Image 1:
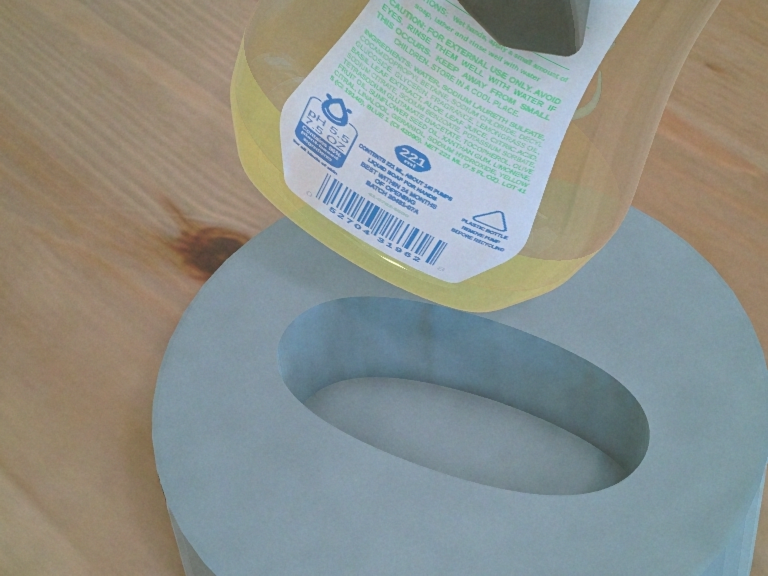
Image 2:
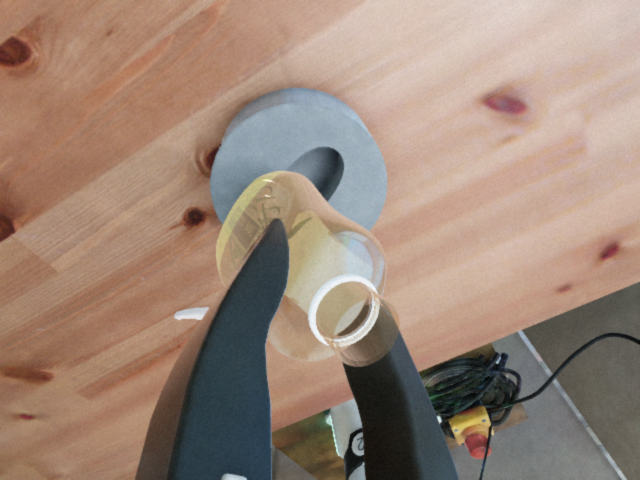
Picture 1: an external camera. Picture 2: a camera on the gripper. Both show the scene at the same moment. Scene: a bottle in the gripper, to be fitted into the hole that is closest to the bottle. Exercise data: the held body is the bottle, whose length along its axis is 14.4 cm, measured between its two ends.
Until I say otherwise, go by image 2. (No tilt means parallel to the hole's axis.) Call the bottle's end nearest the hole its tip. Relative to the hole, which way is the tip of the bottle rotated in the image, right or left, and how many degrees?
Left, 16 degrees
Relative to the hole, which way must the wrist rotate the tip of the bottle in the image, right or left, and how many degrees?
Right, 16 degrees
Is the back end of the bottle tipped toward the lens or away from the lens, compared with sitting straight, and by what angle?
Toward the lens, 18°
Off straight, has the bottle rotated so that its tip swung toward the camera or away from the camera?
Away from the camera
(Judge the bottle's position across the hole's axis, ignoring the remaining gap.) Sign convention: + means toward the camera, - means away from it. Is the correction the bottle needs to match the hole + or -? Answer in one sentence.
The correction is +.
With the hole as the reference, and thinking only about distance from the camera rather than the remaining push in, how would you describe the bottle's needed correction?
Closer to the camera
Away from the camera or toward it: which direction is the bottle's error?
Away from the camera.
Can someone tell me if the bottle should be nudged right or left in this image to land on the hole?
It should be nudged right.
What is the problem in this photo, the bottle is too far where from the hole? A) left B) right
A
